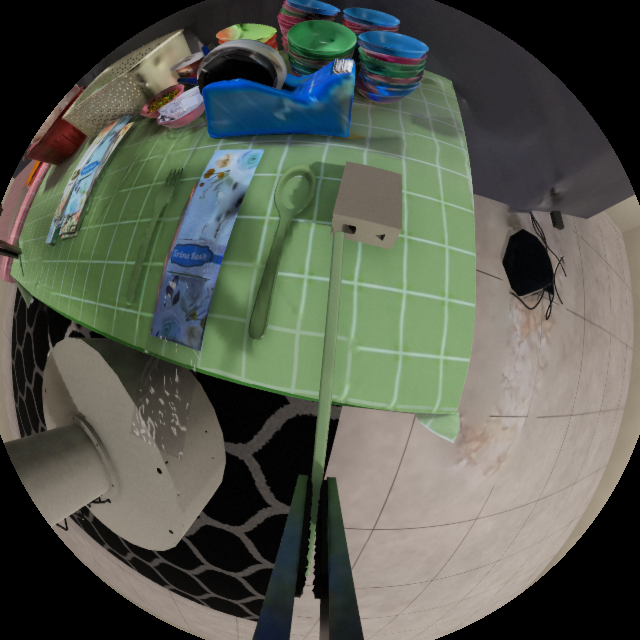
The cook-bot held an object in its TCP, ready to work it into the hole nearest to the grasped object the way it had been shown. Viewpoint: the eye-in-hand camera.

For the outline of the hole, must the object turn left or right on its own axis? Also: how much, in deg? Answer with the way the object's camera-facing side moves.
Hard to tell from this view: somewhere between 6° left and 30° right. A closer look or another angle would help.

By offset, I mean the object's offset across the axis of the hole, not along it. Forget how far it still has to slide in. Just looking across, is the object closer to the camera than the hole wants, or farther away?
closer

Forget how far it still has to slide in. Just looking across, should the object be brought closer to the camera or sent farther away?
farther away

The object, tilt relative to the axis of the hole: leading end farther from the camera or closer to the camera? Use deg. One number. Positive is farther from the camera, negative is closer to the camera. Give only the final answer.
4

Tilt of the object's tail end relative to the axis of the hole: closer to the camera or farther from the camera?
closer

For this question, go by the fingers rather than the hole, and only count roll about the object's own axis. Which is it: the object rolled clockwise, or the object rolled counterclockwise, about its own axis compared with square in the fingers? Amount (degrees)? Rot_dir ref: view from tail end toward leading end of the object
Unclear from this view: somewhere between 6° clockwise and 30° counterclockwise. A closer look or another angle would help.

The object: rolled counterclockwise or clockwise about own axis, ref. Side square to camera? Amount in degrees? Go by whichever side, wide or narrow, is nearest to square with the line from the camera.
Hard to tell from this view: somewhere between 4° clockwise and 31° counterclockwise. A closer look or another angle would help.

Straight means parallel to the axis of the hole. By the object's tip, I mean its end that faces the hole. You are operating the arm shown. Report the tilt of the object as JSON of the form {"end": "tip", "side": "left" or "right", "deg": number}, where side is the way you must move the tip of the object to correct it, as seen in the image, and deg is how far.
{"end": "tip", "side": "right", "deg": 6}

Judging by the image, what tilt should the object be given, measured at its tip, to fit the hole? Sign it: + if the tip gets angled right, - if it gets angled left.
6°
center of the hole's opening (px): (348, 229)
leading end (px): (339, 233)
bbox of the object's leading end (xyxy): [333, 230, 344, 237]
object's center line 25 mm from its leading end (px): (336, 266)
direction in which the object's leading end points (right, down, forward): [0.10, -0.93, 0.36]
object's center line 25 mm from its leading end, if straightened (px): (331, 267)
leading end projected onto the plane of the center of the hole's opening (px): (341, 224)
